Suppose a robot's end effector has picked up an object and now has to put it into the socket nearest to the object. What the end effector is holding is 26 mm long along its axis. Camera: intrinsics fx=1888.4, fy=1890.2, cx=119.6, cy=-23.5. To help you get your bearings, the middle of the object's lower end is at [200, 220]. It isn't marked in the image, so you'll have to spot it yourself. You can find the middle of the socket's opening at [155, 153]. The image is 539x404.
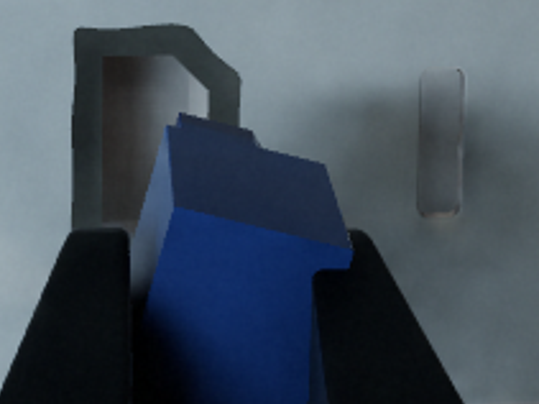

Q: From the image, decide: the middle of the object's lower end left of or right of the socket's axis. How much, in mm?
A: 0.2 mm left
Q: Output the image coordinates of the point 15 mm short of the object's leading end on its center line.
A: [208, 300]
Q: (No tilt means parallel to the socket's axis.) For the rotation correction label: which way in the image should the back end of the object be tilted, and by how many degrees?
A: Right, 8.0°
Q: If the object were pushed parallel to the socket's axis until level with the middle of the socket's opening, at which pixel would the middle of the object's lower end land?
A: [154, 153]
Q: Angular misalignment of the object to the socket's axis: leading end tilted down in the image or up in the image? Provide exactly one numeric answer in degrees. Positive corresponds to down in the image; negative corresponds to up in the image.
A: -7.4
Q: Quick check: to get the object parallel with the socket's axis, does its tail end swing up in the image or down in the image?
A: up
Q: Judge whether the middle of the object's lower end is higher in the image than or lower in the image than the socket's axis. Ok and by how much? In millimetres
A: 0.0 mm
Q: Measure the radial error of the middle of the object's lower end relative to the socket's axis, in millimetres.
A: 0.2
